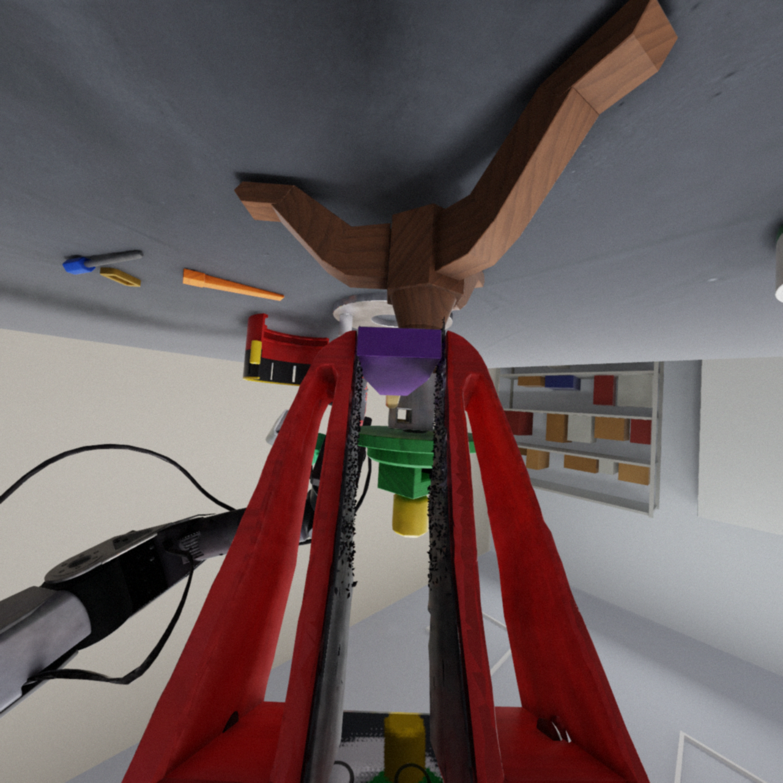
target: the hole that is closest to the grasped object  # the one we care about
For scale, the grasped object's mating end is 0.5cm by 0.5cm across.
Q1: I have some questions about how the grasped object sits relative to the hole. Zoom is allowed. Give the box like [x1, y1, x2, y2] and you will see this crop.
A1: [340, 350, 440, 450]
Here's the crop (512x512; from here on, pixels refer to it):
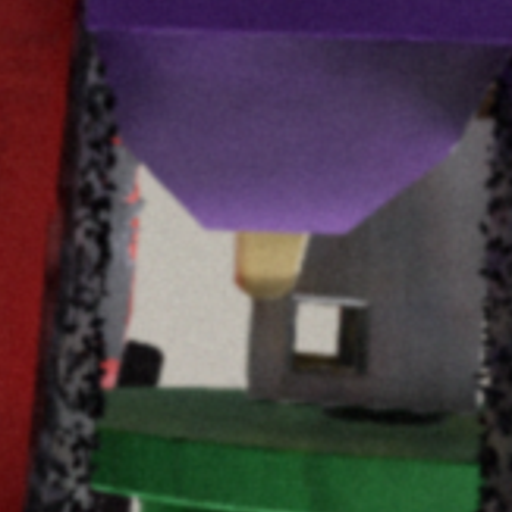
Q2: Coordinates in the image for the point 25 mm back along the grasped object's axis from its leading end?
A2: x=272, y=213
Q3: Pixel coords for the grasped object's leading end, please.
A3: x=264, y=270
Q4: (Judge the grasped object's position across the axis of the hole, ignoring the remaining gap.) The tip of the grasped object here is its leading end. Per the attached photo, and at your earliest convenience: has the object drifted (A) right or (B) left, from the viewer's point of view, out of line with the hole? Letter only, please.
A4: B
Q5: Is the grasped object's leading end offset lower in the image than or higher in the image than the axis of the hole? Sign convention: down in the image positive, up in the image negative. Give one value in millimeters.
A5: -5.7
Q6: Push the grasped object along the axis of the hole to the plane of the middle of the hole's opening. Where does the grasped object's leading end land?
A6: x=263, y=270
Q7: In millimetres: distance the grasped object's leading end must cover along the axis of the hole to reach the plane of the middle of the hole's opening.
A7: Can't tell exactly when looking along the axis: roughly 0 to 9 mm. A look from the side would settle it.
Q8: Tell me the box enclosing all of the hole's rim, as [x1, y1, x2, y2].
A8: [291, 300, 364, 373]
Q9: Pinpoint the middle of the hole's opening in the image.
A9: x=327, y=337
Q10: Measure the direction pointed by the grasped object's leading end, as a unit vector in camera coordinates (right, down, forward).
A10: [-0.02, 0.19, 0.98]
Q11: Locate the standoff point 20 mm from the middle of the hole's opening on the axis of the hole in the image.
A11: x=343, y=347
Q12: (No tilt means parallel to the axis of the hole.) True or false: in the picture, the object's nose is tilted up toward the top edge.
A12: False
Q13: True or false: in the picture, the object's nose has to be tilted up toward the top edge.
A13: True
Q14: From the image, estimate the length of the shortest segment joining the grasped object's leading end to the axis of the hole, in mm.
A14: 7.9
